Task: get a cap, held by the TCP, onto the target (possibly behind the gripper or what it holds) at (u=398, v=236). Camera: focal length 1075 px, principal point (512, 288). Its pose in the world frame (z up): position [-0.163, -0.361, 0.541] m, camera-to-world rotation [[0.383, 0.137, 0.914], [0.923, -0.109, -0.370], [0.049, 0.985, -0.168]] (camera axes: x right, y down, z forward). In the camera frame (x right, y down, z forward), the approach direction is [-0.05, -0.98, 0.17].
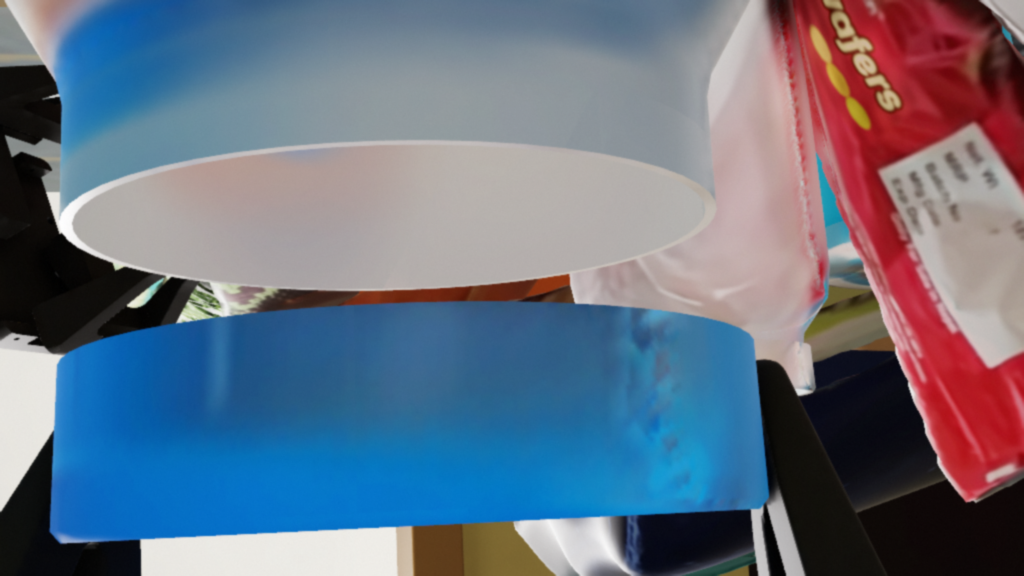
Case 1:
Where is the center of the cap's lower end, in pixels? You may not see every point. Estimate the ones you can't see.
(416, 369)
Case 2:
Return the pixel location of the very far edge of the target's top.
(402, 290)
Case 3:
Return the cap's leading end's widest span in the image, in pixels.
694
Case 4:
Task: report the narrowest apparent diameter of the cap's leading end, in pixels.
103
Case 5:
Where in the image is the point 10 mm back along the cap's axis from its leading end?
(418, 454)
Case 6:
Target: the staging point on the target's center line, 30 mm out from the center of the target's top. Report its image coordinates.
(407, 502)
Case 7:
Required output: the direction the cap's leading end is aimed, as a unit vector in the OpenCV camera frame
[-0.05, -0.98, 0.21]
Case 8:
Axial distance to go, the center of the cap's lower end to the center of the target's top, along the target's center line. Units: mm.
14.8 mm
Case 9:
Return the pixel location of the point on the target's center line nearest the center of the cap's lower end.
(402, 364)
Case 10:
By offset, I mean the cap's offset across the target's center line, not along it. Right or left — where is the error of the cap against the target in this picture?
Right
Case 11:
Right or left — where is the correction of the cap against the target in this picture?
Left
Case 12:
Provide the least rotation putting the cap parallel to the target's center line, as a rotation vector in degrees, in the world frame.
[1, 2, 0]
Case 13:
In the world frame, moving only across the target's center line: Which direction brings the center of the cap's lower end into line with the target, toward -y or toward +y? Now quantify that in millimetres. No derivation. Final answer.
1.2 mm +y
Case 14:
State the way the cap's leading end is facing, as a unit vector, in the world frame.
[0.04, -0.02, -1.00]
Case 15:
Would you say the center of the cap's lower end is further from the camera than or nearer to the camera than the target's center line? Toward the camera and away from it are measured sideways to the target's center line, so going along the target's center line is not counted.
further
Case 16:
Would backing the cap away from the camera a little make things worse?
Yes
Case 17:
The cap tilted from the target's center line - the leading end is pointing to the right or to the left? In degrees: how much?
0°
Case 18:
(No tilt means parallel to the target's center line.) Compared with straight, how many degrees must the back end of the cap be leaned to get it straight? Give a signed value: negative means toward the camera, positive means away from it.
+2°
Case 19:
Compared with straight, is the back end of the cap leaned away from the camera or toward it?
Toward the camera
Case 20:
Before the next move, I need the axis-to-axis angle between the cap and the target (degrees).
2
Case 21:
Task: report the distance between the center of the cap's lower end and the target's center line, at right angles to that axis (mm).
5.6
